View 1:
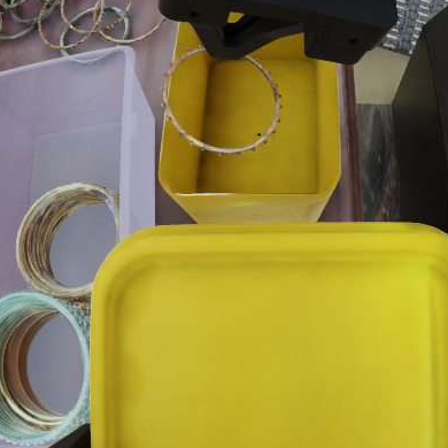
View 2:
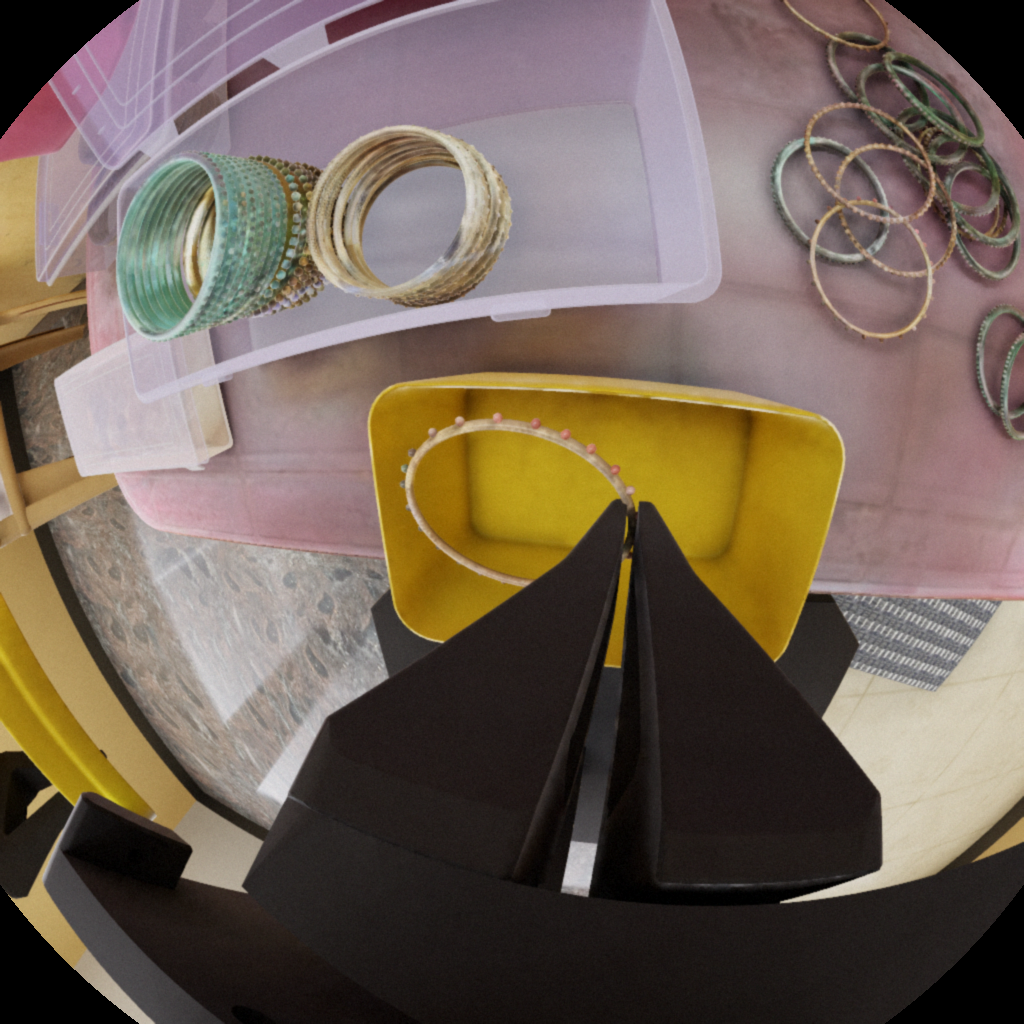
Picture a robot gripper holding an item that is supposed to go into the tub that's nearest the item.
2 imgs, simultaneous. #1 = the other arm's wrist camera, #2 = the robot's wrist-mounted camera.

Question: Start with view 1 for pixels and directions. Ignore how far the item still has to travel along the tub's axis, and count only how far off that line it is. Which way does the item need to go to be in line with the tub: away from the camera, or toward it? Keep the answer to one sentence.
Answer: It needs to go away from the camera.
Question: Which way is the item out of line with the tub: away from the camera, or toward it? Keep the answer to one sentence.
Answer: It is out of line toward the camera.
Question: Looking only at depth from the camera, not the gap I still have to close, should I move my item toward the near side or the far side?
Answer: Toward the far side.
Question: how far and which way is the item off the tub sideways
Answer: 16 mm left
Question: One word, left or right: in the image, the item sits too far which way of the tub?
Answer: left
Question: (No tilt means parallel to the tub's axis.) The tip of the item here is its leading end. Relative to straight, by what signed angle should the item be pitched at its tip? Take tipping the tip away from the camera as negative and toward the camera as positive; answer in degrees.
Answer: +7.1°
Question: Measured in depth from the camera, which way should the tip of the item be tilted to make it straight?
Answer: Toward the camera
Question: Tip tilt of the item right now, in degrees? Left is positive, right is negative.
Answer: +22.8°
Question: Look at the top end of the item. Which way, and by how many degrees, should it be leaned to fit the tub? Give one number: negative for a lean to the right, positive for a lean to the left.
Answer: +22.8°
